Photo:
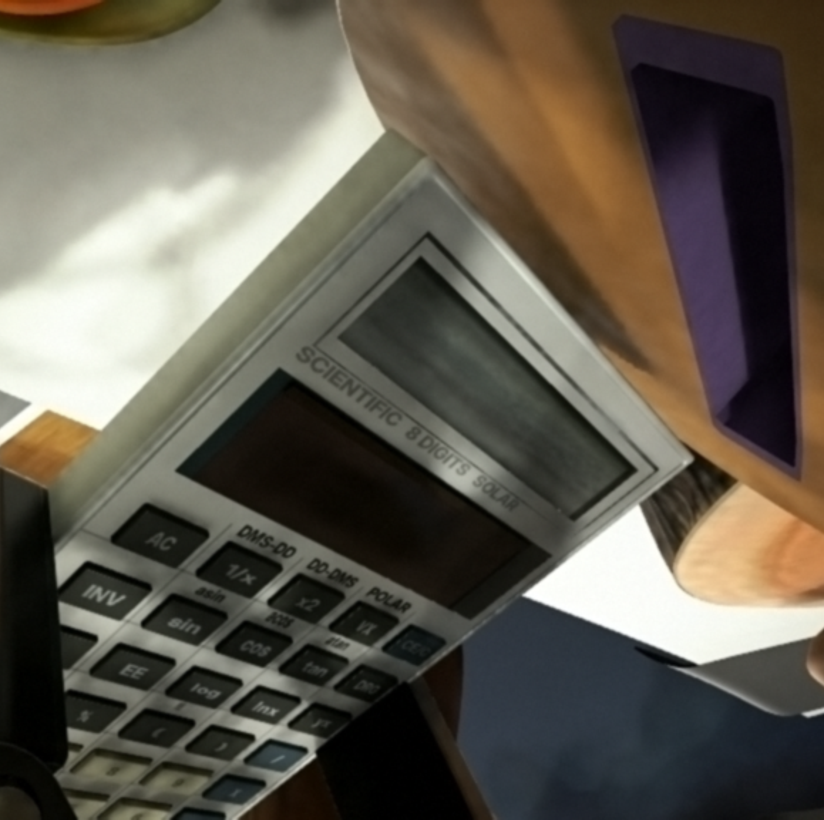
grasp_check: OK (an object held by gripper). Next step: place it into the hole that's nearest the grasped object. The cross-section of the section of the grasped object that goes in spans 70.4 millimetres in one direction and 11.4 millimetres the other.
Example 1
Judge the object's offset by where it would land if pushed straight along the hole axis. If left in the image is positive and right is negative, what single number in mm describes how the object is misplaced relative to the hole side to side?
+13.7 mm
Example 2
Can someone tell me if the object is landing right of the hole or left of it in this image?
It's landing left of it.
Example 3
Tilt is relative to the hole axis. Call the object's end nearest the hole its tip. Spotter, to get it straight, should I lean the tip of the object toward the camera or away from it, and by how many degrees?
Away from the camera, 13°
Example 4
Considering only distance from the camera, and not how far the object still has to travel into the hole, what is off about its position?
It is too far from the camera
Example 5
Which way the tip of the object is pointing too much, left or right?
It points too much to the right.
